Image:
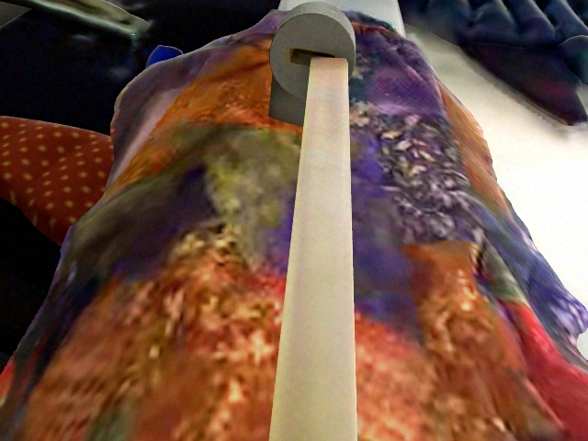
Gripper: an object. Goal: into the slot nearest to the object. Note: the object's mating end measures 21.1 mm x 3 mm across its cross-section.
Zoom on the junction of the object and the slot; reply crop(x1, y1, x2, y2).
crop(270, 0, 410, 140)
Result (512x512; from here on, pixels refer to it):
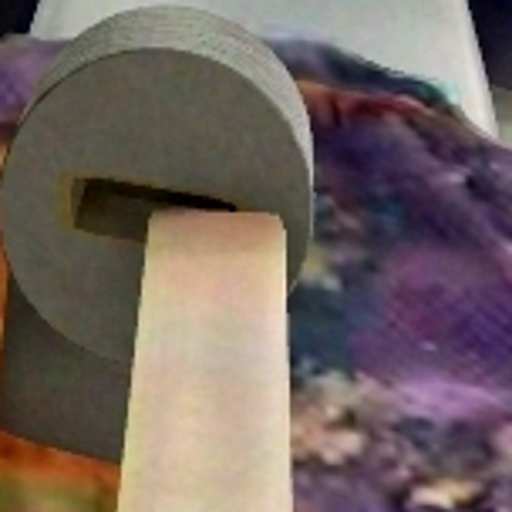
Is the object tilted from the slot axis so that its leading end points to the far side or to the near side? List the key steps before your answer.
Leading end at (217, 217)
50 mm back along its center line: (211, 363)
If it were straight, that would be at (206, 326)
The difference has a component of 36.6 px to the far side
At about 7.12 px/mm, that's 36.6 / 7.12 = 5.1 mm
Its back end leans asin(5.1 / 50) = 6° that way, so its leading end points to the near side
=> Near side
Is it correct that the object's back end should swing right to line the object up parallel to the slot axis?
No
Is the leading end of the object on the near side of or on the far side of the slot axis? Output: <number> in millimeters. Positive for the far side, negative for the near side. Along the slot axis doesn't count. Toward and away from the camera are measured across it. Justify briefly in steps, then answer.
Leading end at (217, 217), slot at (153, 216)
Gap along the axis ≈ 1.1 mm
Pushed straight in, it lands at (217, 215)
Its miss has a component of 10.1 px to the near side
Scale that way ≈ 6.37 px/mm
Offset = 10.1 / 6.37 = 1.6 mm
=> -1.6
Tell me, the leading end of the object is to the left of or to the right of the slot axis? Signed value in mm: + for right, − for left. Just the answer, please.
10.0
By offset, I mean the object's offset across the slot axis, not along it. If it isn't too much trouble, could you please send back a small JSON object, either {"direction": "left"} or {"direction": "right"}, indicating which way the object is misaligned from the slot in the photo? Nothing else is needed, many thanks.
{"direction": "right"}
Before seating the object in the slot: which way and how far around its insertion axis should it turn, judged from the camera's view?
clockwise 7°
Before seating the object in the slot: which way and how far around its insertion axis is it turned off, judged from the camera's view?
counterclockwise 7°
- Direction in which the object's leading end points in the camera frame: [0.07, -0.64, 0.77]
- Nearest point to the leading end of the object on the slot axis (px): (153, 218)
